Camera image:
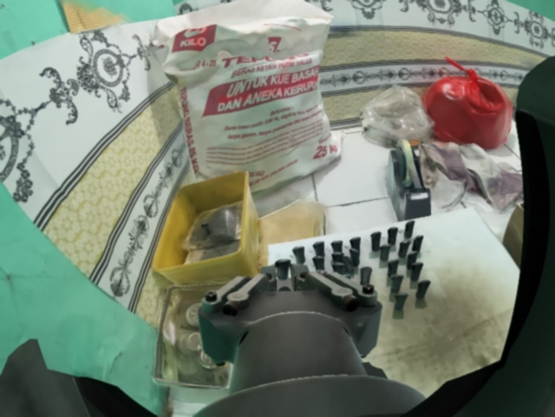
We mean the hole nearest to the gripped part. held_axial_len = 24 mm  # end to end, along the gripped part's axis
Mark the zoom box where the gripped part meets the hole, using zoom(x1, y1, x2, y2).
zoom(220, 230, 320, 330)
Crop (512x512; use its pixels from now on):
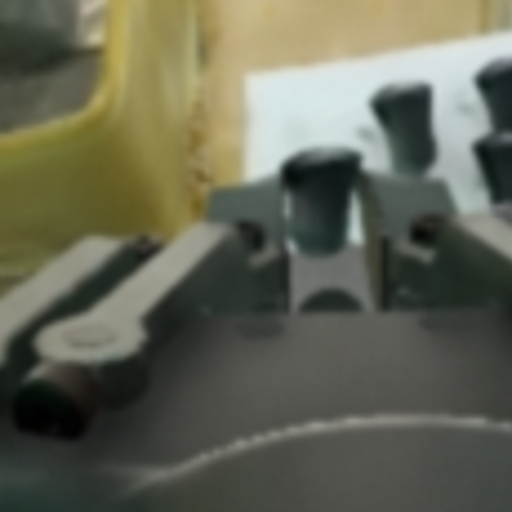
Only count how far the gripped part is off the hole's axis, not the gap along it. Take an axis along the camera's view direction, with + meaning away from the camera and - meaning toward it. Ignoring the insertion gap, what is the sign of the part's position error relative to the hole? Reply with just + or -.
+
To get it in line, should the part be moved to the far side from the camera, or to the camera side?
To the camera side, 5.4 mm.
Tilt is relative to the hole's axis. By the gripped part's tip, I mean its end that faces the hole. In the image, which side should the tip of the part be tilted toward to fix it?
Right
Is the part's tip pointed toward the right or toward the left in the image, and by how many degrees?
Toward the left, 12°
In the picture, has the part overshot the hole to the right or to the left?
It has overshot to the right.
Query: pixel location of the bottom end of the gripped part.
(318, 233)
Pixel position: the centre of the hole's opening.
(328, 317)
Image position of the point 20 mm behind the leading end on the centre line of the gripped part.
(321, 171)
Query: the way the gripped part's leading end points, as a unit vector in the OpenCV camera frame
[0.00, 0.74, 0.68]
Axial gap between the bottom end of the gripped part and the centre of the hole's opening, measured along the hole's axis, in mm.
20.6 mm
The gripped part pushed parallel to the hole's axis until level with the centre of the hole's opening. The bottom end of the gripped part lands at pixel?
(339, 287)
